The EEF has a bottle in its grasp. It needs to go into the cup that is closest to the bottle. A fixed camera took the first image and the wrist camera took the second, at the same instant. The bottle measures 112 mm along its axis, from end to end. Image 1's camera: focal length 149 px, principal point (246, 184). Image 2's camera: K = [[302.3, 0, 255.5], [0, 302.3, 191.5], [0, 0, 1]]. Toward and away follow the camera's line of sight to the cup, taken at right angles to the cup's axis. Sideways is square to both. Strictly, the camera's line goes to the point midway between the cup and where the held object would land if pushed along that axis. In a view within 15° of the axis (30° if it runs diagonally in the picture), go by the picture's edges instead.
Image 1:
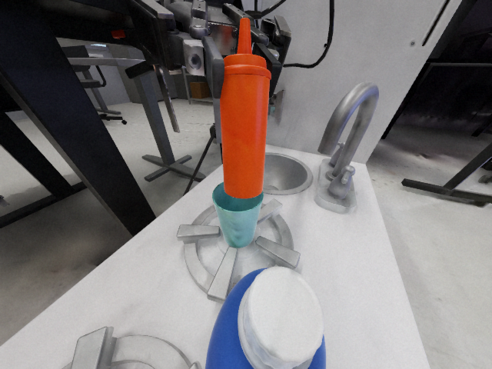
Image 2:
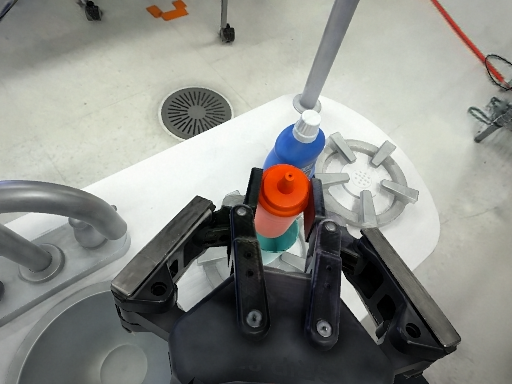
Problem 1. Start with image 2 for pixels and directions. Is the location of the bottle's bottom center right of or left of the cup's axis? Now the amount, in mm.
left, 5.1 mm
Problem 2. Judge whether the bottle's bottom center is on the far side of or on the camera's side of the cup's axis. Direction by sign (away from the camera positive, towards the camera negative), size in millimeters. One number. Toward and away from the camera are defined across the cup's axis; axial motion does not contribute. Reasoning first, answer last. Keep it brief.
Image 2: bottom at (270, 218), cup at (272, 226)
Image 1: bottom at (243, 189), cup at (238, 193)
Let g be the gap along the axis, d the offset away from image 2's camera, and s the offset to the right in image 2
s ≈ -5.1 mm
In image 2 it looks 5.4 mm out along the axis: 0.41 g + 0.91 d + 0.02 s = 5.4
In image 1 it looks 3.6 mm out along the axis: 0.75 g - 0.66 d + 0.01 s = 3.6
Solving: g = 7.3 mm, d = 2.8 mm
=> +2.8
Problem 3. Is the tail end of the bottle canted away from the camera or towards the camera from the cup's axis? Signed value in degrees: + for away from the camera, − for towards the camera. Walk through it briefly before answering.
If it were straight, the bottle would be seen about 25° from end-on
It's seen about 14° from end-on
Its tail end leans 25 - 14 = 11° towards the camera, so its bottom points away from the camera
=> -11
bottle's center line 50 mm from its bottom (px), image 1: (243, 131)
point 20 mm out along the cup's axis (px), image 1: (237, 176)
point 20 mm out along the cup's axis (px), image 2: (277, 218)
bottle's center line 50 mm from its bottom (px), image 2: (277, 204)
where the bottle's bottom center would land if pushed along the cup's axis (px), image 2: (269, 221)
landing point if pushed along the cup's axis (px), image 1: (243, 195)
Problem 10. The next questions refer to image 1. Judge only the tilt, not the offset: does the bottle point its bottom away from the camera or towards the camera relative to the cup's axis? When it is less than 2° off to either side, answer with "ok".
towards
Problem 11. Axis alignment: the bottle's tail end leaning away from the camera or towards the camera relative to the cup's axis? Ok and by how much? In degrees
away, 12°
